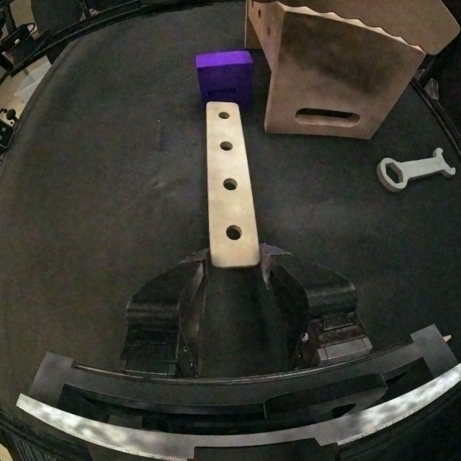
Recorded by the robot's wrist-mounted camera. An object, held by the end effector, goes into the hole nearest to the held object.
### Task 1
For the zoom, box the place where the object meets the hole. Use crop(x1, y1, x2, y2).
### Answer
crop(140, 50, 310, 220)
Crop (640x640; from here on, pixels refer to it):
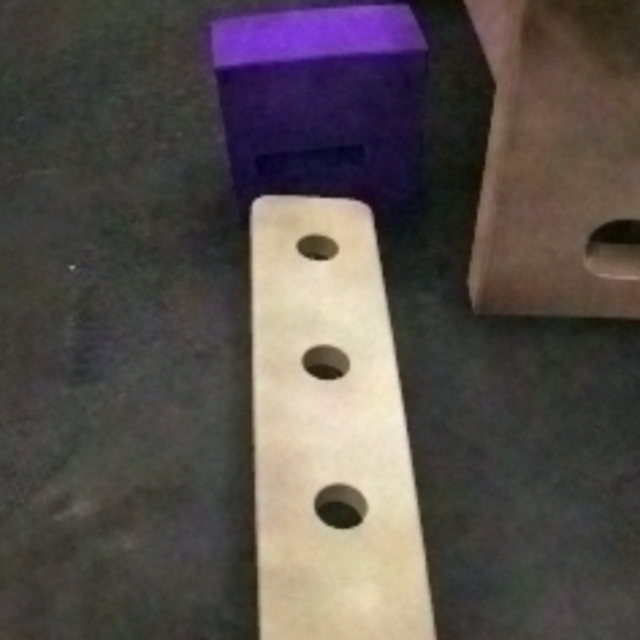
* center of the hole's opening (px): (312, 159)
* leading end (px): (309, 204)
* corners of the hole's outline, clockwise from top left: (254, 156), (369, 144), (369, 165), (256, 176)
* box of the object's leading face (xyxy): [255, 193, 363, 216]
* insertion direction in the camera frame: [-0.14, -0.94, 0.30]
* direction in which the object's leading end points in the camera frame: [-0.07, -0.93, 0.35]
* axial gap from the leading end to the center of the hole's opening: 23.2 mm
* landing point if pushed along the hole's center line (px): (299, 152)
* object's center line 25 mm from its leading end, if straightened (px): (321, 269)
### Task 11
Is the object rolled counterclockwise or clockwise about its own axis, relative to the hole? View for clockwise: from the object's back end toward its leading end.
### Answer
clockwise
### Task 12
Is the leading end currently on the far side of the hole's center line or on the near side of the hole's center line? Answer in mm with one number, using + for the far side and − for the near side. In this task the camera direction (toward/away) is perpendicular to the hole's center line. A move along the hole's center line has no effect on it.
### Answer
-3.3
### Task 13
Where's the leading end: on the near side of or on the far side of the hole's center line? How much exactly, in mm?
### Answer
3.3 mm to the near side
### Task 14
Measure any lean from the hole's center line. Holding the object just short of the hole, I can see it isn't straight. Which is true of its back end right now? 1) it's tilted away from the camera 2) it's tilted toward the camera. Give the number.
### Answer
2
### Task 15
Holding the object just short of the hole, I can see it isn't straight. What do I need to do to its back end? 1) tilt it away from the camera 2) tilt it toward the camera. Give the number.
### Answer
1
